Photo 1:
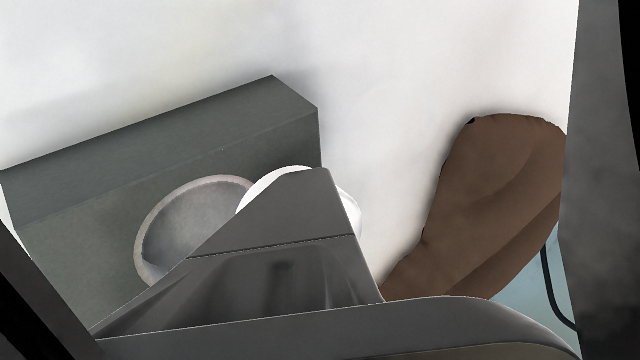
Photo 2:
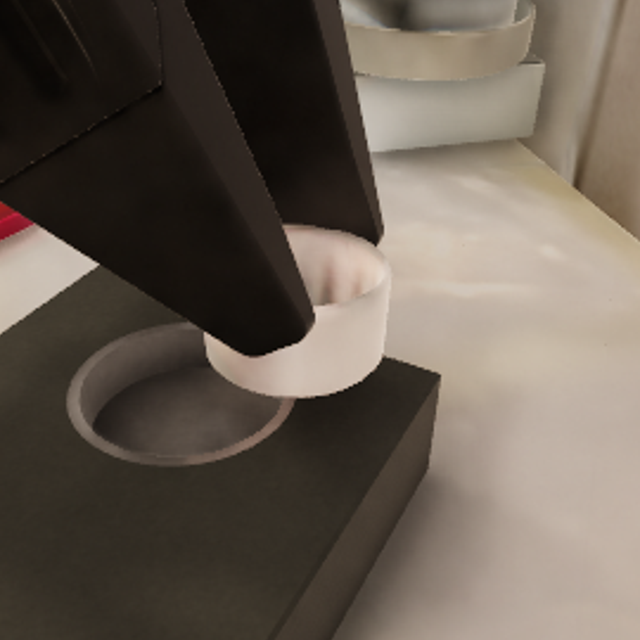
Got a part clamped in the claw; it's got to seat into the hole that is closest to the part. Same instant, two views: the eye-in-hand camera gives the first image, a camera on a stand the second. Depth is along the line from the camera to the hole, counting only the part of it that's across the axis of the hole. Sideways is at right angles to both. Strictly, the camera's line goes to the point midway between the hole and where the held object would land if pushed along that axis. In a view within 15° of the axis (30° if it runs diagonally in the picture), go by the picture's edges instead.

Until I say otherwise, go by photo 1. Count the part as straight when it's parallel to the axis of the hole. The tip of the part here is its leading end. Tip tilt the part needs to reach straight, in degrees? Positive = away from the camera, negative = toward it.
-5°

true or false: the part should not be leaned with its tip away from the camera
true
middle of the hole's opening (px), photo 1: (206, 237)
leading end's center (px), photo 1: (282, 212)
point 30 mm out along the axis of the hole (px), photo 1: (262, 315)
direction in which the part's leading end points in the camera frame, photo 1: [-0.51, -0.45, 0.73]
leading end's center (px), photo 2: (296, 350)
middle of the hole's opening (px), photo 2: (185, 386)
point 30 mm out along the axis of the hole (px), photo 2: (162, 221)
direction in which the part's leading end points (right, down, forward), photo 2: [-0.06, 0.80, 0.60]
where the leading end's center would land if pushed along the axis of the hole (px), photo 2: (297, 399)
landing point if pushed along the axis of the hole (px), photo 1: (263, 192)

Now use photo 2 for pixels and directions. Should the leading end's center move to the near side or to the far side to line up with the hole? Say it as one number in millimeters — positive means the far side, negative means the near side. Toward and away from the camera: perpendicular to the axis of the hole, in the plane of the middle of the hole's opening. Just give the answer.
5.0

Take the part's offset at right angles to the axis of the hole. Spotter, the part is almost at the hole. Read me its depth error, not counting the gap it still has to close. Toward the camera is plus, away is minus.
+5.0 mm
